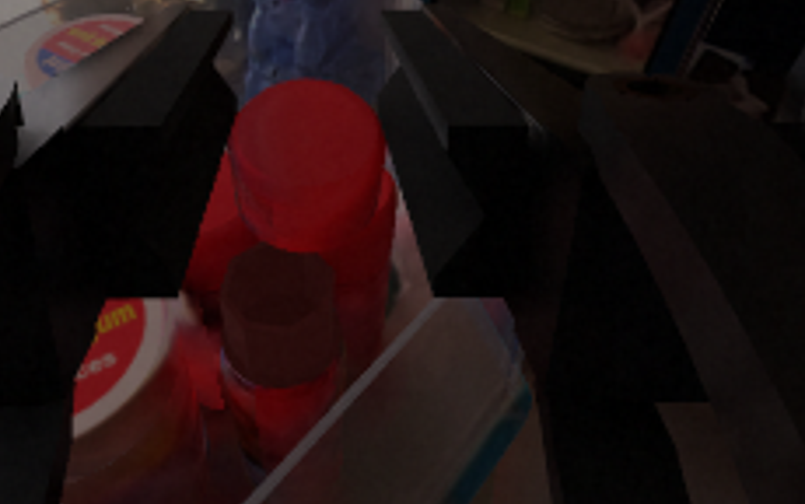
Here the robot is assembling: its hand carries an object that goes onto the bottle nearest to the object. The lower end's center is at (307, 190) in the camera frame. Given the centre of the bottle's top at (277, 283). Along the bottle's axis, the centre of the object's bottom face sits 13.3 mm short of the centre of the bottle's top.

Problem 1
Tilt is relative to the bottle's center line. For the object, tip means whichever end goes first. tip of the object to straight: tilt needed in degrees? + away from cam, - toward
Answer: -9°
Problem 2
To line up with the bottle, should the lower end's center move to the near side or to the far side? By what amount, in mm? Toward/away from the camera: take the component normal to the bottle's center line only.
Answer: 13 mm to the near side
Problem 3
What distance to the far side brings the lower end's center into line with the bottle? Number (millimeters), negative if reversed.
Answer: -13
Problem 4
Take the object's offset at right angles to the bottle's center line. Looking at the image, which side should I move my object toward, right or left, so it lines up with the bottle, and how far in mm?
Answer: Left, 7 mm
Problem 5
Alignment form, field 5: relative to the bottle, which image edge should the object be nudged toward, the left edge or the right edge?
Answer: Left edge
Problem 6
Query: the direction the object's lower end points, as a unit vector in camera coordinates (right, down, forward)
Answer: [-0.01, 0.61, 0.79]
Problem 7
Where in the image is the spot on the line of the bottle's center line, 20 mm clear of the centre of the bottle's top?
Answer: (271, 217)
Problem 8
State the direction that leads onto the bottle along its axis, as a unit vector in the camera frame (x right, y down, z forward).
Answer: [0.01, 0.73, 0.68]
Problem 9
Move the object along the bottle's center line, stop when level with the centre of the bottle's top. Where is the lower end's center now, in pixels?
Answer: (308, 233)
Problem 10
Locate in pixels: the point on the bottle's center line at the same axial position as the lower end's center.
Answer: (273, 241)
